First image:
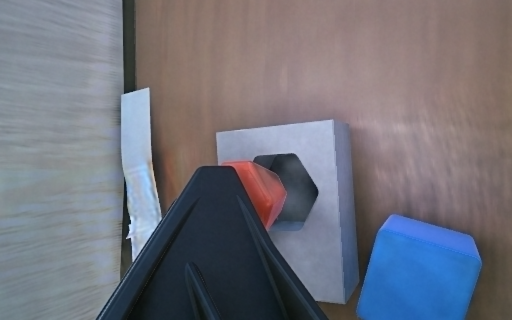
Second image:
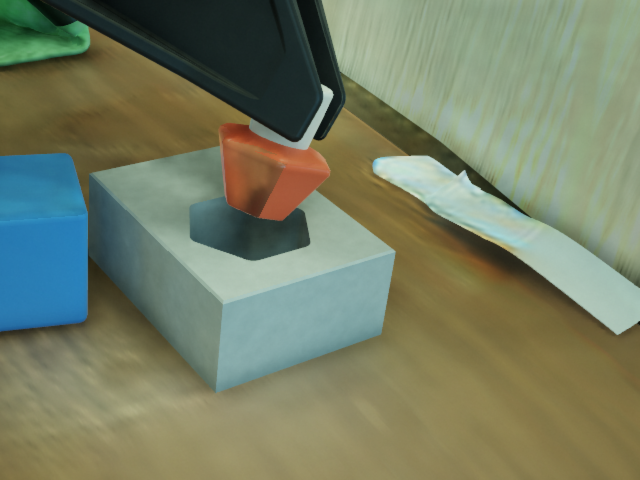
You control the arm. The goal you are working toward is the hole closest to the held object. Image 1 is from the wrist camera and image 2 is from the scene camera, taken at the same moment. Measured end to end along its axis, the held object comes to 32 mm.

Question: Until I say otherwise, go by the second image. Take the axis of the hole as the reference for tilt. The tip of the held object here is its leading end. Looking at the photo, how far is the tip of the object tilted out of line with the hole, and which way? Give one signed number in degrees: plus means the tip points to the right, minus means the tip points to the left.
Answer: -14°
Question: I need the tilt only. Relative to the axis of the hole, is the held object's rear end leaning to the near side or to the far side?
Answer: far side
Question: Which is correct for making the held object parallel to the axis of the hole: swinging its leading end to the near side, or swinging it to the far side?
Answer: far side
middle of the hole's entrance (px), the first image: (277, 192)
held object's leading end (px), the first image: (271, 192)
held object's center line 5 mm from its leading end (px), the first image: (261, 194)
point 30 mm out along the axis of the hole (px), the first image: (236, 203)
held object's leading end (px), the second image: (253, 208)
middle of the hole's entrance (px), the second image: (249, 224)
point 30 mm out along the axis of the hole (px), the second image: (259, 108)
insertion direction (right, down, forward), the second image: [-0.11, 0.85, 0.51]
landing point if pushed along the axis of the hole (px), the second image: (251, 225)
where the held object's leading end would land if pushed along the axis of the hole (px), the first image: (276, 190)
